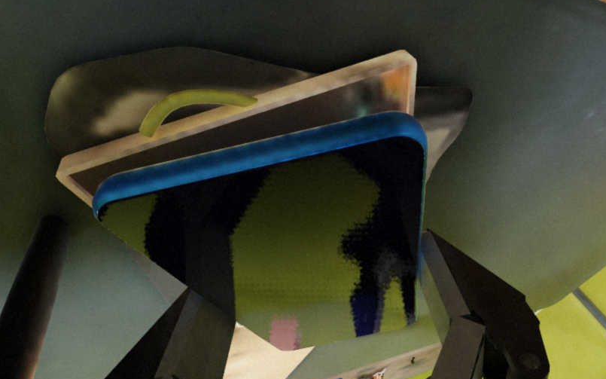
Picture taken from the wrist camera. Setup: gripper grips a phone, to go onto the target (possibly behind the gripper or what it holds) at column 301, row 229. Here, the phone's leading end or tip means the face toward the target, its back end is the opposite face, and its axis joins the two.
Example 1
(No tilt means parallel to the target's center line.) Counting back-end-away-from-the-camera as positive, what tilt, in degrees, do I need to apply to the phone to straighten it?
-3 degrees
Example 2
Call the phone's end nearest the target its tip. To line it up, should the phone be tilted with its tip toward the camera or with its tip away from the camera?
Tilt it 3° with its tip away from the camera.
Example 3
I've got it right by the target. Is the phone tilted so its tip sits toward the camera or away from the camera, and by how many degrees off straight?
Tip toward the camera, 3°
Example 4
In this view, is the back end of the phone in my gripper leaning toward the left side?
Yes
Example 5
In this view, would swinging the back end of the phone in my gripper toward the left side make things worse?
Yes
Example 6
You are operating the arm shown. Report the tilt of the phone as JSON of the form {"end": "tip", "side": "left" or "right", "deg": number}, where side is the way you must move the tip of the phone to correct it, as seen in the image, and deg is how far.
{"end": "tip", "side": "left", "deg": 12}
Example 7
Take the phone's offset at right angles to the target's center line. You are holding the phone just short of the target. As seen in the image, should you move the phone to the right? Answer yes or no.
No
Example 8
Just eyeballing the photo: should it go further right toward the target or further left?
It should go further left.
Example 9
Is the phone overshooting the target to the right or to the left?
right
